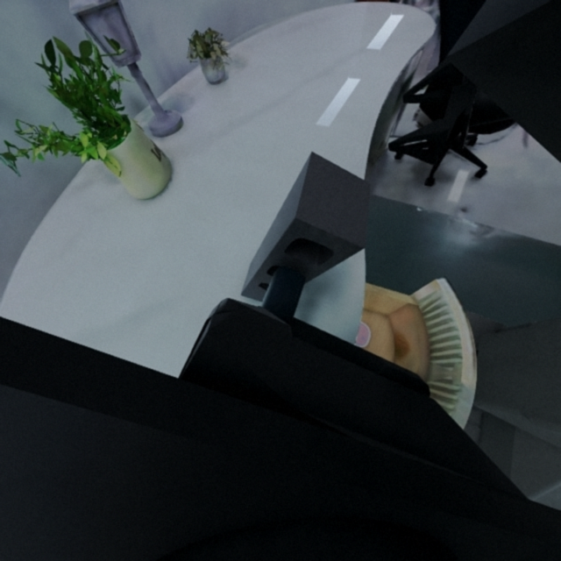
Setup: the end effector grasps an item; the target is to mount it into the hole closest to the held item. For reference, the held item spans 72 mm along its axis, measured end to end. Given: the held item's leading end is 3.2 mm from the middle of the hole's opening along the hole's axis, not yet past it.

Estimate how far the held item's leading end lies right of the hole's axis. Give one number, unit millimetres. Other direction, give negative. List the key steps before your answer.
Leading end at (290, 275), hole at (284, 274)
Gap along the axis ≈ 3.2 mm
Pushed straight in, it lands at (291, 271)
Its miss has a component of 6.1 px right
Scale that way ≈ 1.35 px/mm
Offset = 6.1 / 1.35 = 4.5 mm
So: 4.5

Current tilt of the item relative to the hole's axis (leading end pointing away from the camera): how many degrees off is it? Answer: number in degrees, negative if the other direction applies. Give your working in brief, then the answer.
If it were straight, the item would be seen about 66° from end-on
It's seen about 63° from end-on
Its tail end leans 66 - 63 = 3° towards the camera, so its leading end points away from the camera
So: 3

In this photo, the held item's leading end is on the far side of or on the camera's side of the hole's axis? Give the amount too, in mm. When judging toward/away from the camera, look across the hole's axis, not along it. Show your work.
Leading end at (290, 275), hole at (284, 274)
Gap along the axis ≈ 3.2 mm
Pushed straight in, it lands at (291, 271)
Its miss has a component of 4.5 px towards the camera
Scale that way ≈ 0.55 px/mm
Offset = 4.5 / 0.55 = 8.2 mm
So: camera's side, 8.2 mm
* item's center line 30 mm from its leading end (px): (276, 313)
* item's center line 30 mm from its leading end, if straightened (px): (281, 316)
